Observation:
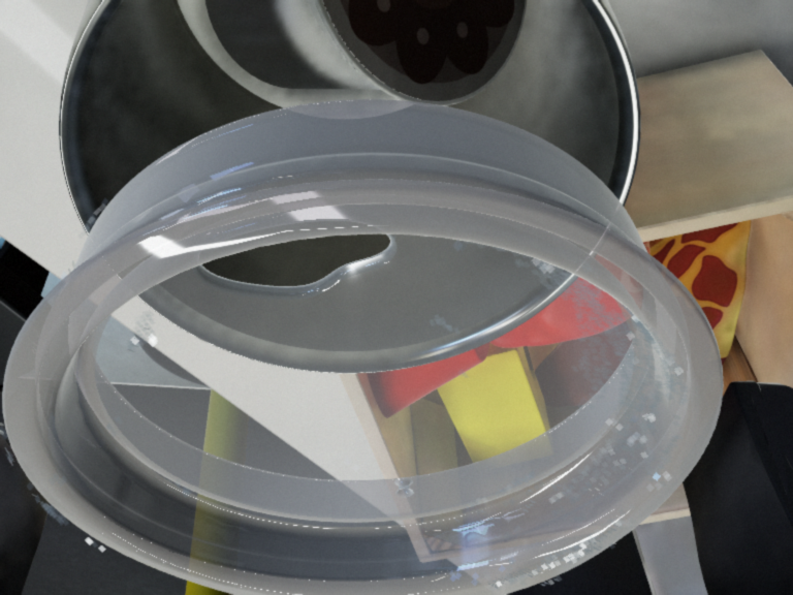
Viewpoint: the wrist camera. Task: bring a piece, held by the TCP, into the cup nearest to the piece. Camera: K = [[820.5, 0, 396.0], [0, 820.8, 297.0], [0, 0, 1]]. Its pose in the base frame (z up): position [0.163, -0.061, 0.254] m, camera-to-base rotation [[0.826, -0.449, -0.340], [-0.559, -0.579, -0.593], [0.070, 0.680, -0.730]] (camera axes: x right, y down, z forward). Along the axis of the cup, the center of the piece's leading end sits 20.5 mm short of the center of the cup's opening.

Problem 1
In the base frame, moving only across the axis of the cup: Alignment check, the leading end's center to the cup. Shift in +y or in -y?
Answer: +y

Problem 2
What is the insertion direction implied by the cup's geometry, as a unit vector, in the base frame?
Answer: [0.00, 0.00, -1.00]

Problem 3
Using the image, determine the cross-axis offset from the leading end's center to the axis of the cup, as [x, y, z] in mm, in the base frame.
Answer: [5.3, 7.4, 0.0]

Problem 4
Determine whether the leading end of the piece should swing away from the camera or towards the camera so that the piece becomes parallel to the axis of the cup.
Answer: Away

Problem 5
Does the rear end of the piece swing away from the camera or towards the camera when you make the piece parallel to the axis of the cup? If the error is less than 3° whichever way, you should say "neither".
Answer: Towards

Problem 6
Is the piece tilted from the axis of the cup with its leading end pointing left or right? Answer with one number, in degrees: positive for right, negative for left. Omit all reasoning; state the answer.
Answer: +1.2

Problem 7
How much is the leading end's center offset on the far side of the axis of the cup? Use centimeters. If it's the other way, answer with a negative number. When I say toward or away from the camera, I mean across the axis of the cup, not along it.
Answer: +0.91

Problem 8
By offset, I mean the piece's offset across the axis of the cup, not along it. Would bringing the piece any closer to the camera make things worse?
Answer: No

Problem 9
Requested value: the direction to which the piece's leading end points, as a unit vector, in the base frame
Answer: [0.06, 0.05, -1.00]

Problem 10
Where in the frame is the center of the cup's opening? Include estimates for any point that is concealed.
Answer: [357, 183]

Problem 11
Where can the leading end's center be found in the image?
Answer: [363, 336]

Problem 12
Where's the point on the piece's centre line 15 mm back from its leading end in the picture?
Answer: [366, 436]

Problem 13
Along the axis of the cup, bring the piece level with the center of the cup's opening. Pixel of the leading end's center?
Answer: [358, 235]

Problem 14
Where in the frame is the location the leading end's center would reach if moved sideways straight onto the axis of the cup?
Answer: [363, 282]
